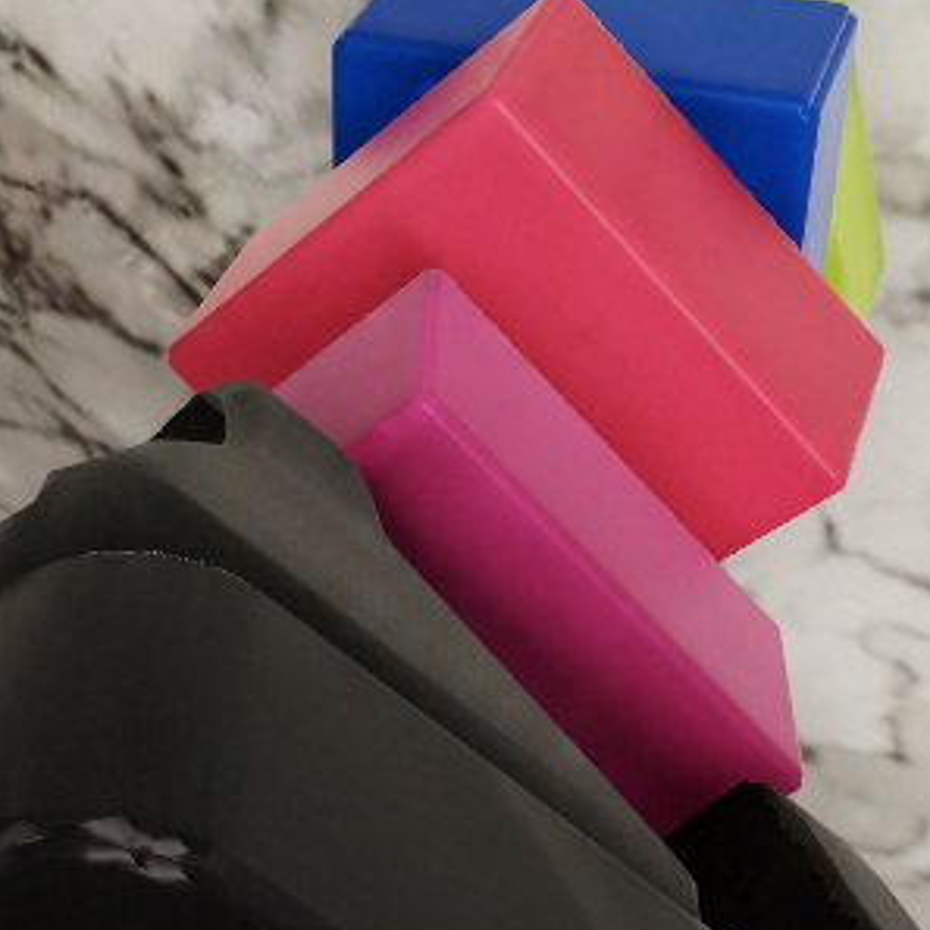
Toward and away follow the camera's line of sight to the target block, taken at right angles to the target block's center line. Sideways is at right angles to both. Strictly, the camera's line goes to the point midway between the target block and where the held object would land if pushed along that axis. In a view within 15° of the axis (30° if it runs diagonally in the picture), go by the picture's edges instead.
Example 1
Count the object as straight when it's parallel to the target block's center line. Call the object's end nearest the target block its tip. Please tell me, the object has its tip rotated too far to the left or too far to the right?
Too far to the left.
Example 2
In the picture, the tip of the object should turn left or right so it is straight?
right
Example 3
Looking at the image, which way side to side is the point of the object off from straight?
Left
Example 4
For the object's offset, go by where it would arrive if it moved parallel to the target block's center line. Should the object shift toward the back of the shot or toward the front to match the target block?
Toward the front
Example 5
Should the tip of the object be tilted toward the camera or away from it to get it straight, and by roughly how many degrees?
Toward the camera, 10°
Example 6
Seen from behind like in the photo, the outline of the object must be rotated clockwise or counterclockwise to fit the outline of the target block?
counterclockwise
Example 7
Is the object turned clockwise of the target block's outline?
Yes.
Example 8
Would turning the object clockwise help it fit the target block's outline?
No.
